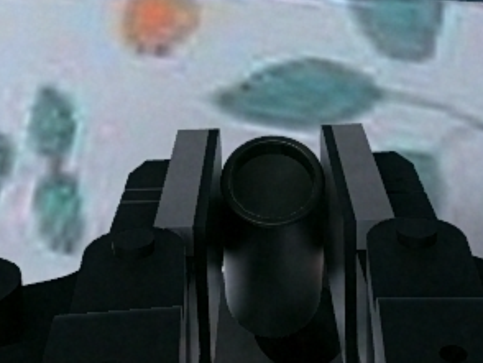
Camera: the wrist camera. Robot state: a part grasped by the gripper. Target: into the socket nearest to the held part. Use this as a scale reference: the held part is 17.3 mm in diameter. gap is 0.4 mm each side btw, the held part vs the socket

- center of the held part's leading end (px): (273, 291)
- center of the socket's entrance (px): (301, 323)
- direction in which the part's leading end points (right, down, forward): [-0.01, 0.69, 0.73]
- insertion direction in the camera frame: [-0.02, 0.78, 0.62]
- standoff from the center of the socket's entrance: 8 mm
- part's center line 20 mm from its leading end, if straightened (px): (274, 223)
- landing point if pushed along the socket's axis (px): (272, 316)
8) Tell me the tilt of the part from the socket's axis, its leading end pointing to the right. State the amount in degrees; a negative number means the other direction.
0
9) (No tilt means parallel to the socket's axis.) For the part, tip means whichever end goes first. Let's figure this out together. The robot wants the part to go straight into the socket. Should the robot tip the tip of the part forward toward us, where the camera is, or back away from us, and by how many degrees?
Forward toward us, 8 degrees.
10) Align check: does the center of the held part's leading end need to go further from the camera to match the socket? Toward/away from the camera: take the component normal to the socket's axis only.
no
